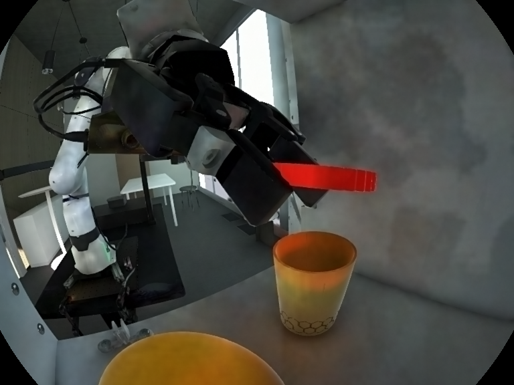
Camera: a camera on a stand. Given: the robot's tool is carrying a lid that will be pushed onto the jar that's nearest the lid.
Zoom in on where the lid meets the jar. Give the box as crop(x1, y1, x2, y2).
crop(220, 110, 440, 330)
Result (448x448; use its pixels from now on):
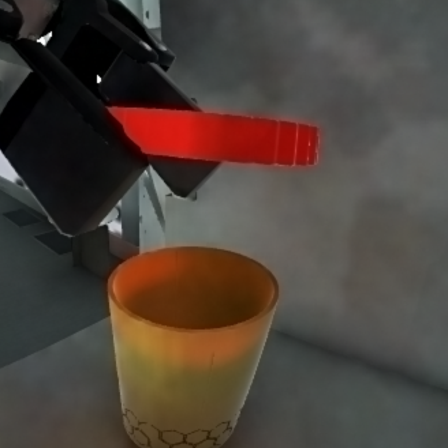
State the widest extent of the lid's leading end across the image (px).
228
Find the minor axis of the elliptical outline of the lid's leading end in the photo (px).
14
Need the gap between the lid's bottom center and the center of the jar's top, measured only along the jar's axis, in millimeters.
35.3
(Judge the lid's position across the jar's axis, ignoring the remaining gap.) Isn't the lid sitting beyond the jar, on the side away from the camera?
No
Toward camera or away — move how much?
5.3 mm away from the camera.
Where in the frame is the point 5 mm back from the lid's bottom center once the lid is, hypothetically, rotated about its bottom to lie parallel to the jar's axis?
(203, 128)
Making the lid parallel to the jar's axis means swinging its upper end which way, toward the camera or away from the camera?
toward
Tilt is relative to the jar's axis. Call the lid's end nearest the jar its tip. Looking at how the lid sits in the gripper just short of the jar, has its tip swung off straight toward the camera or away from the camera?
Its tip has swung 8° toward the camera.
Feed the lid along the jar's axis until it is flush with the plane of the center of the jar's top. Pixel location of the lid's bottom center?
(197, 292)
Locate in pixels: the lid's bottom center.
(203, 151)
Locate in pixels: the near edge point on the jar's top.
(189, 333)
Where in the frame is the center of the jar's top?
(193, 281)
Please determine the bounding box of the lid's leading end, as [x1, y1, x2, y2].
[89, 141, 315, 166]
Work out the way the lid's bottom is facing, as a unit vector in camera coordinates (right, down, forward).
[-0.06, 0.99, 0.12]
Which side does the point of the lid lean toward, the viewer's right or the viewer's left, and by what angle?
The viewer's left, 5°
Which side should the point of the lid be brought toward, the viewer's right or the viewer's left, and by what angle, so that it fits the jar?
The viewer's right, 5°
